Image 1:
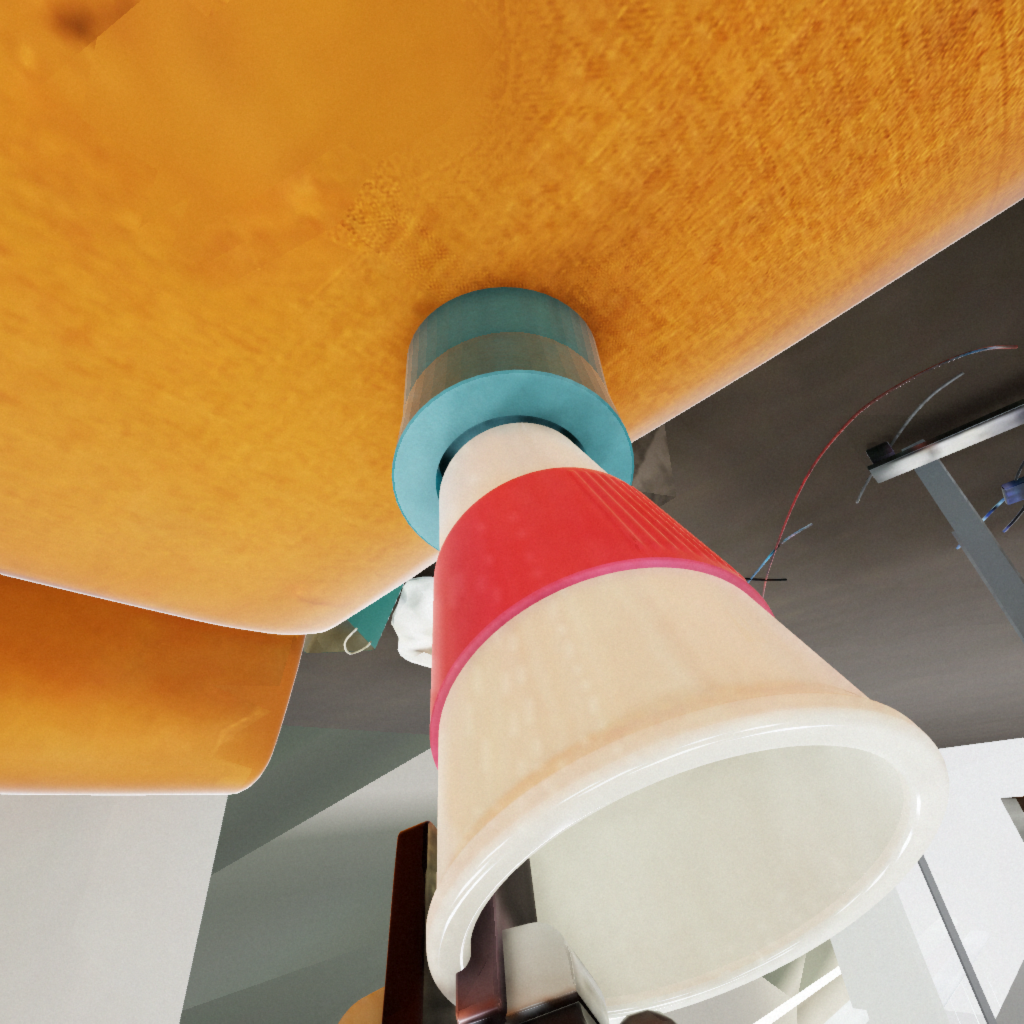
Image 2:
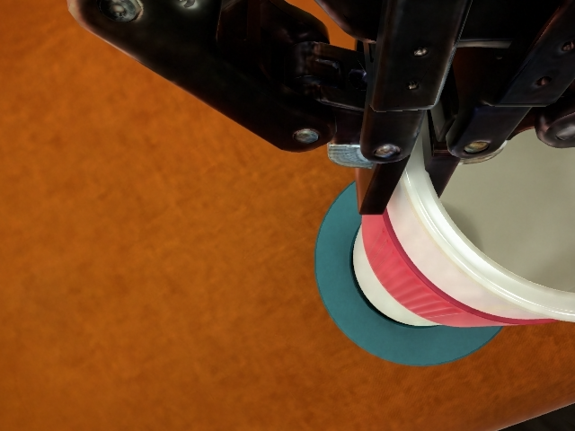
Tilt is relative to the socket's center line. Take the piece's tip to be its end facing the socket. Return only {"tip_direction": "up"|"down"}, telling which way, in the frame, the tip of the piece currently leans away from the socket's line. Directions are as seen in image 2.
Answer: {"tip_direction": "down"}

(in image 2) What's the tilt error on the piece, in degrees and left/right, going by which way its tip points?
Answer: 10° left
